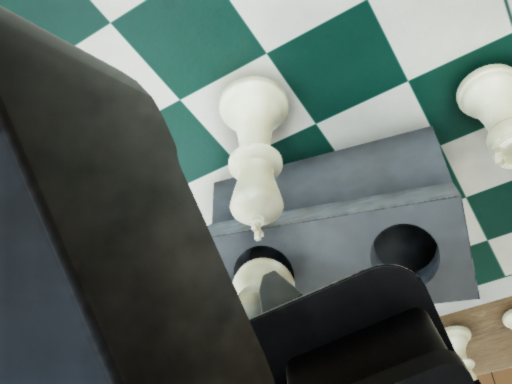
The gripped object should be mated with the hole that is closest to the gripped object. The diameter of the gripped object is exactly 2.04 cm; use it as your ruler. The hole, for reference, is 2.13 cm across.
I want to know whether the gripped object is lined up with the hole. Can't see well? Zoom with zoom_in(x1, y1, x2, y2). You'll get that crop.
zoom_in(160, 210, 320, 370)
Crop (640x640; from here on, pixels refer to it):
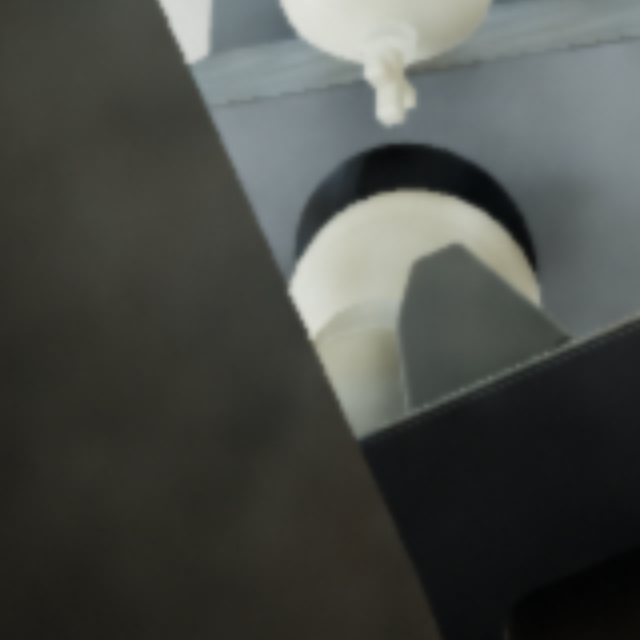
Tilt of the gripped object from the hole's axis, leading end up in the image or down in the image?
Down
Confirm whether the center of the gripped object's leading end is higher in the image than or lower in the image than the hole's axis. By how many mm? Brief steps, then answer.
Leading end at (416,311), hole at (413,266)
Gap along the axis ≈ 7.6 mm
Pushed straight in, it lands at (439,284)
Its miss has a component of 16.6 px down in the image
Scale that way ≈ 11.41 px/mm
Offset = 16.6 / 11.41 = 1.5 mm
Final answer: 1.5 mm lower
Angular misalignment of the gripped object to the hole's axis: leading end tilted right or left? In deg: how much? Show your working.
Leading end at (416,311)
30 mm back along its center line: (368,426)
If it were straight, that would be at (306,442)
The difference has a component of 60.1 px right
At about 14.11 px/mm, that's 60.1 / 14.11 = 4.3 mm
Its back end leans asin(4.3 / 30) = 8° that way, so its leading end points left
Final answer: 8 degrees left
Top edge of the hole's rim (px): (413,143)
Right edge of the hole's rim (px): (536,275)
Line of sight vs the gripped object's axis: 16 degrees
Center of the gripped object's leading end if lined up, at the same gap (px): (390,292)
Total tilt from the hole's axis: 9 degrees
